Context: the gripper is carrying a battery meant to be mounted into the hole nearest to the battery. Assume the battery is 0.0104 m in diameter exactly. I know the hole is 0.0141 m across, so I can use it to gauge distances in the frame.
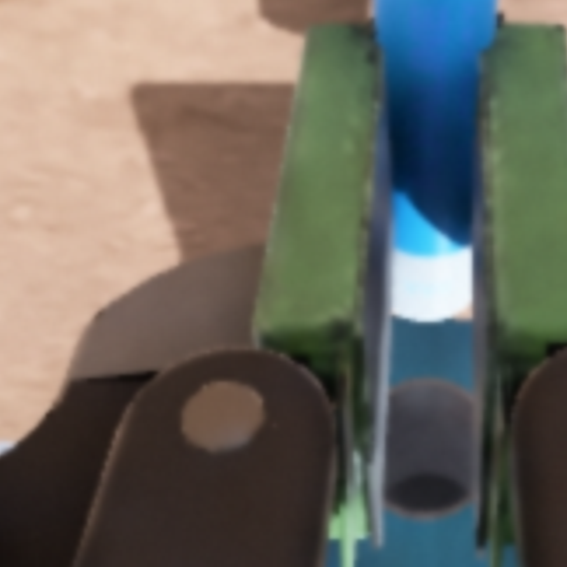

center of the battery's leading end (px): x=426, y=285
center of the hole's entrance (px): x=425, y=445
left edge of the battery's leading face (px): x=375, y=285
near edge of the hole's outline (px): x=425, y=512
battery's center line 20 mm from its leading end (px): x=431, y=131
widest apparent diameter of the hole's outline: 131 px
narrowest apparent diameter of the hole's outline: 127 px
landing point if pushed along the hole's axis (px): x=427, y=367
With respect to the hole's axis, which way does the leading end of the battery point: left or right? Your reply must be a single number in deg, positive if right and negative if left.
-2
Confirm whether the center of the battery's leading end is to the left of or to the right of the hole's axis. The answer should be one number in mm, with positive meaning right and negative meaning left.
+0.4
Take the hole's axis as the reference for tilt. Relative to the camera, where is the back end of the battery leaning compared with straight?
Away from the camera
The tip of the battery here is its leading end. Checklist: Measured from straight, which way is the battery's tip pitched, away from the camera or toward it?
The tip is pitched 14° toward the camera.
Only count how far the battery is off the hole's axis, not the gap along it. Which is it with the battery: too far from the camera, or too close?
Too far from the camera, 9.1 mm.
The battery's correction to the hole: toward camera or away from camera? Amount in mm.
Toward camera, 9.1 mm.
